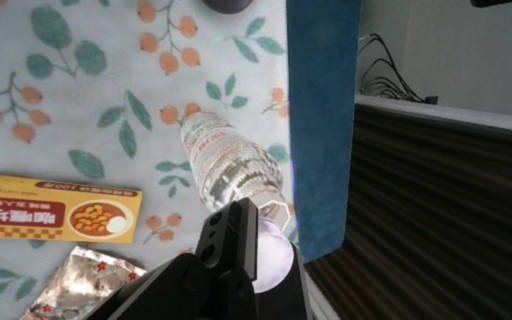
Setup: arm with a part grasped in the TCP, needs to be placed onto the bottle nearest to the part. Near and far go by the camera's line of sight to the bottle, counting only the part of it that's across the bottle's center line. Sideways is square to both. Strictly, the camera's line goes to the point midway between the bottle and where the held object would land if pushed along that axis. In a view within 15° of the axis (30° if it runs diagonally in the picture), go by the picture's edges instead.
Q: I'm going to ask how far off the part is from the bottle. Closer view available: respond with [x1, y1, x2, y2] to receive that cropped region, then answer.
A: [200, 160, 360, 320]
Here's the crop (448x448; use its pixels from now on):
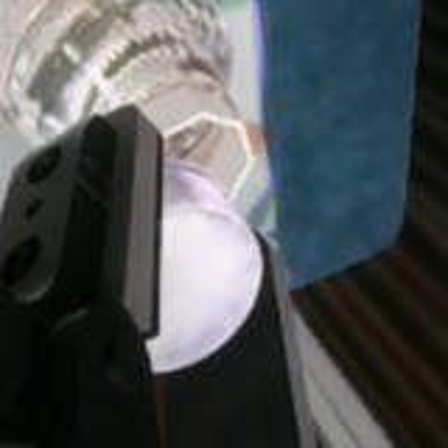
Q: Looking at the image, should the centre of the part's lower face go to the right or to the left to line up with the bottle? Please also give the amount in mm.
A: right, 14.0 mm
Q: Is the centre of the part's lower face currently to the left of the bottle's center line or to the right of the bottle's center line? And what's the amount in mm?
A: left, 14.0 mm
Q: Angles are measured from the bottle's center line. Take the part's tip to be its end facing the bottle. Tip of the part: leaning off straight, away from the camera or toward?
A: Away
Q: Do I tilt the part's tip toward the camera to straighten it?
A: Yes.
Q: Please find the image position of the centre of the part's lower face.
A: (148, 240)
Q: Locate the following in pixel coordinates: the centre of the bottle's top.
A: (196, 170)
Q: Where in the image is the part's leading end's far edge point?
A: (187, 299)
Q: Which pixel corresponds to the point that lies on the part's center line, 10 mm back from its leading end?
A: (167, 278)
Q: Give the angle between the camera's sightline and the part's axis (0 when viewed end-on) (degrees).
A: 39 deg
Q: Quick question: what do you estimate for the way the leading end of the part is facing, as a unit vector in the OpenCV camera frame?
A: [-0.31, -0.26, 0.92]
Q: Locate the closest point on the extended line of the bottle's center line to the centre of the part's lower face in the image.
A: (225, 209)
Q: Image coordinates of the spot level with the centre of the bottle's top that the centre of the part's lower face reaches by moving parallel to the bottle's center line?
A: (126, 197)
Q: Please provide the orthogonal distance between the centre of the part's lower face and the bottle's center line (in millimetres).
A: 14.7 mm
